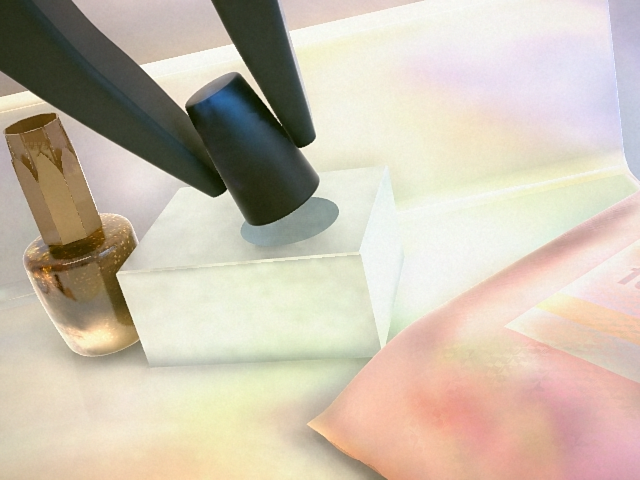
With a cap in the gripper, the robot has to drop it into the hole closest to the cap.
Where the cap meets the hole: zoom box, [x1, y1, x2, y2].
[90, 0, 360, 270]
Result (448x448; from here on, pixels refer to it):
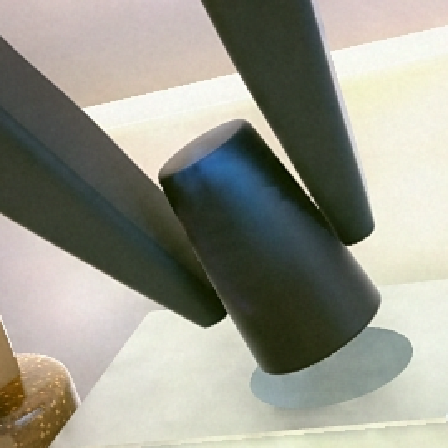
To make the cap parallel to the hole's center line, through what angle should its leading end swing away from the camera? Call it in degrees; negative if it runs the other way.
+3
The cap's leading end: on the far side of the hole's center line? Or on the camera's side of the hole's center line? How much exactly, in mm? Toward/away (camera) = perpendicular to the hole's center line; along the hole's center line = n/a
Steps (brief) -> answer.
Leading end at (321, 332), hole at (331, 365)
Gap along the axis ≈ 6.2 mm
Pushed straight in, it lands at (330, 366)
Its miss has a component of 0.7 px towards the camera
Scale that way ≈ 2.66 px/mm
Offset = 0.7 / 2.66 = 0.3 mm
Final answer: 0.3 mm to the camera's side
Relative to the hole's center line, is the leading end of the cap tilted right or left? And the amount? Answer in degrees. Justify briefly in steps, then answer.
Leading end at (321, 332)
30 mm back along its center line: (221, 178)
If it were straight, that would be at (277, 157)
The difference has a component of 59.6 px left
At about 6.58 px/mm, that's 59.6 / 6.58 = 9.1 mm
Its upper end leans asin(9.1 / 30) = 18° that way, so its leading end points right
Final answer: 18° right
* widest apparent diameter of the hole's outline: 167 px
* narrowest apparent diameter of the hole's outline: 72 px
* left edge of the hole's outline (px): (249, 386)
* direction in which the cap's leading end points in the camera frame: [0.49, 0.77, 0.41]
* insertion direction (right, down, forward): [0.21, 0.86, 0.46]
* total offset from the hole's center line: 0.3 mm
